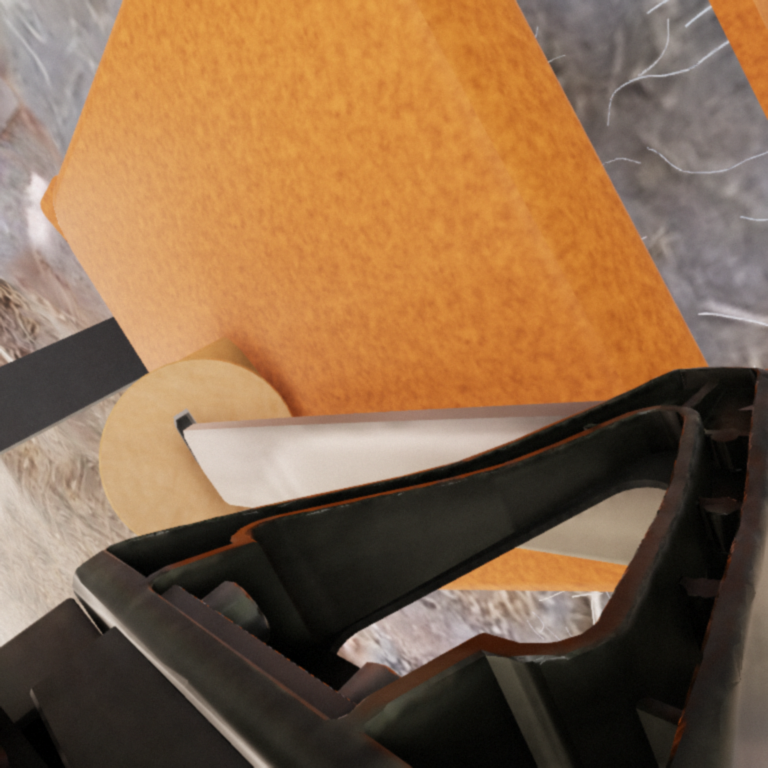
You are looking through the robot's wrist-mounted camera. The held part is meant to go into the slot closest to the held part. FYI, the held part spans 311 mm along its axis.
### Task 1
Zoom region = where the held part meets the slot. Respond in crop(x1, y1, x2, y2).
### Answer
crop(30, 320, 400, 690)
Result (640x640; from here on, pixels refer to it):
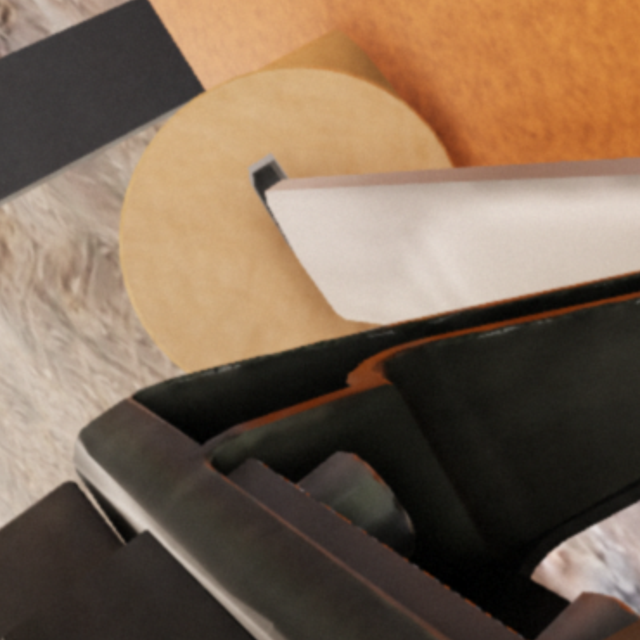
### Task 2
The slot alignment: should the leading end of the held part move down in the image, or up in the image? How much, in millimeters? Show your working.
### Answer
Leading end at (310, 252), slot at (303, 232)
Gap along the axis ≈ 14.1 mm
Pushed straight in, it lands at (301, 252)
Its miss has a component of 19.3 px down in the image
Scale that way ≈ 5.25 px/mm
Offset = 19.3 / 5.25 = 3.7 mm
Answer: Up, 3.7 mm
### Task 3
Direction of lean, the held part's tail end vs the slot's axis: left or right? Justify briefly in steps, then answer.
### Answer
Leading end at (310, 252)
50 mm back along its center line: (462, 263)
If it were straight, that would be at (354, 256)
The difference has a component of 112.6 px right
At about 6.92 px/mm, that's 112.6 / 6.92 = 16.3 mm
Its tail end leans asin(16.3 / 50) = 19° that way, so its leading end points left
Answer: Right
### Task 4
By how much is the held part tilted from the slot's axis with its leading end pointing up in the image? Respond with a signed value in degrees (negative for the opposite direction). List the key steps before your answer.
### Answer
Leading end at (310, 252)
50 mm back along its center line: (462, 263)
If it were straight, that would be at (354, 256)
The difference has a component of 7.4 px down in the image
At about 7.02 px/mm, that's 7.4 / 7.02 = 1.1 mm
Its tail end leans asin(1.1 / 50) = 1° that way, so its leading end points up in the image
Answer: 1
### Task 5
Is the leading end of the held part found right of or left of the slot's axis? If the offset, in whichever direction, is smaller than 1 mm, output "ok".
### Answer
ok
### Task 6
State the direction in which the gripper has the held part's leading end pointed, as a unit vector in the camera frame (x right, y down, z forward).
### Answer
[-0.65, 0.06, 0.76]
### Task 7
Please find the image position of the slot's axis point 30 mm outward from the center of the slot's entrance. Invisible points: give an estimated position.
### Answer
(323, 231)
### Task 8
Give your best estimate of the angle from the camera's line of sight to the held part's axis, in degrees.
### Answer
26°
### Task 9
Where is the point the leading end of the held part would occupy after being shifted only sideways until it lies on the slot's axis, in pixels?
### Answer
(312, 232)
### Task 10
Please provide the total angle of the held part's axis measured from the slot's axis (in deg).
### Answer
19°
